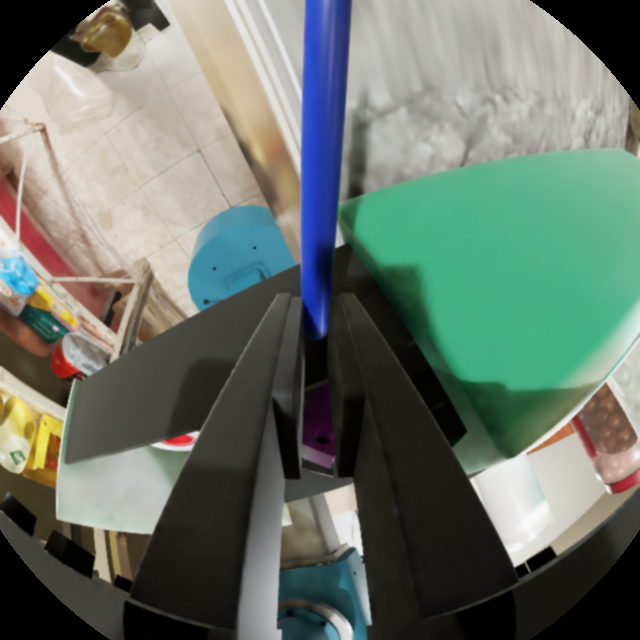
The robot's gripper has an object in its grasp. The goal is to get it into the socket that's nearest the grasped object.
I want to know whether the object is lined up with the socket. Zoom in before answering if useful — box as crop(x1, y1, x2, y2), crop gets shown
crop(140, 230, 390, 480)
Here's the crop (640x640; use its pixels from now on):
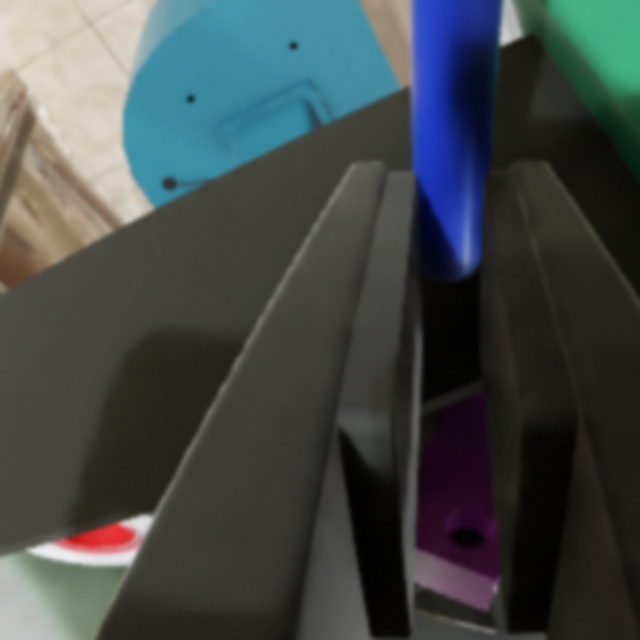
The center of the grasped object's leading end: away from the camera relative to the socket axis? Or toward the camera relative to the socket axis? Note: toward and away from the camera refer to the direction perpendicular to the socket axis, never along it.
Away
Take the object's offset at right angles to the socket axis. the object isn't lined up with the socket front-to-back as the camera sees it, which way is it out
back, away from the camera
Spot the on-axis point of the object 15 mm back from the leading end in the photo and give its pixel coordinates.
[450, 171]
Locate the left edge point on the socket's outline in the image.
[445, 524]
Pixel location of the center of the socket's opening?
[468, 526]
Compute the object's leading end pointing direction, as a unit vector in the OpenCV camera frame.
[-0.04, 0.70, 0.72]
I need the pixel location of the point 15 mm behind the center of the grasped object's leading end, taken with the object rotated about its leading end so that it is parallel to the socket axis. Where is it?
[451, 171]
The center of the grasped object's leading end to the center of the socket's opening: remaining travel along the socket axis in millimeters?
87.9 mm
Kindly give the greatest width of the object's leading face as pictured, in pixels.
62 px
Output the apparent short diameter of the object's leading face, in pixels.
46 px
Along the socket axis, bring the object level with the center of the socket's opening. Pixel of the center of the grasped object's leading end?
[439, 514]
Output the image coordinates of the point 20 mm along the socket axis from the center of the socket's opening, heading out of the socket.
[473, 494]
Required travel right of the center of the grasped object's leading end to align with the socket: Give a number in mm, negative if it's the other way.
+6.8
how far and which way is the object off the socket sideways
6.8 mm left
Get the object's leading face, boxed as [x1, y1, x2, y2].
[416, 242, 478, 288]
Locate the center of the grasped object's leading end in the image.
[447, 264]
